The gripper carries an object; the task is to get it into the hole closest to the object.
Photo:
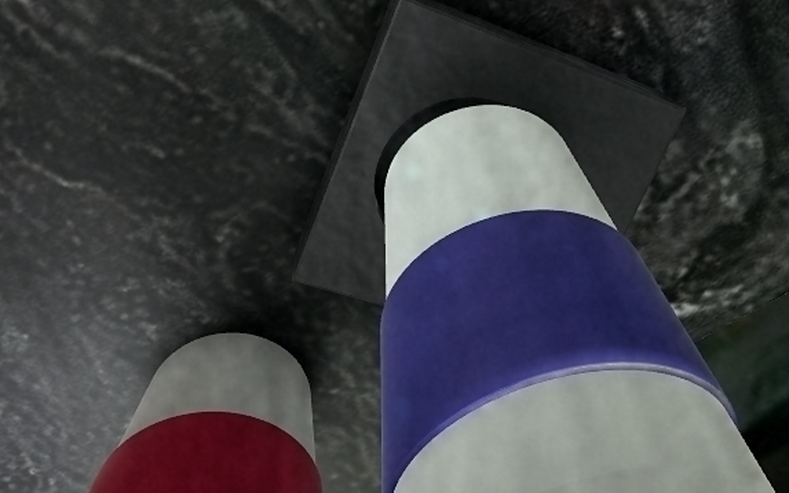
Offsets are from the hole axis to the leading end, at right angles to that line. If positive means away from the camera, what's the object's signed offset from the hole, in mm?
-10.0 mm
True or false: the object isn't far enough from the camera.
True
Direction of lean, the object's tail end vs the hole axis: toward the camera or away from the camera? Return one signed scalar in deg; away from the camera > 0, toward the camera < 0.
16
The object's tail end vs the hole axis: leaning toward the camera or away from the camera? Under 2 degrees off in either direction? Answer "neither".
Away
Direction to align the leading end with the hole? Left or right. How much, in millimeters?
4.8 mm left
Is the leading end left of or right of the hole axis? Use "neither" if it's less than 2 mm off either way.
Right
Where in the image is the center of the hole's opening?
(466, 185)
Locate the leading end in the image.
(478, 180)
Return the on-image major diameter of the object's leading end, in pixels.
183
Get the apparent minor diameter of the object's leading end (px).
141
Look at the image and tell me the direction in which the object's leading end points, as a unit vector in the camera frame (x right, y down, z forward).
[-0.21, -0.59, 0.78]
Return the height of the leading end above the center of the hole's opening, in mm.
23.6
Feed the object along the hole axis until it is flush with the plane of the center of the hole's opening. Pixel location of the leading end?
(468, 157)
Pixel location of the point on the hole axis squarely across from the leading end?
(475, 209)
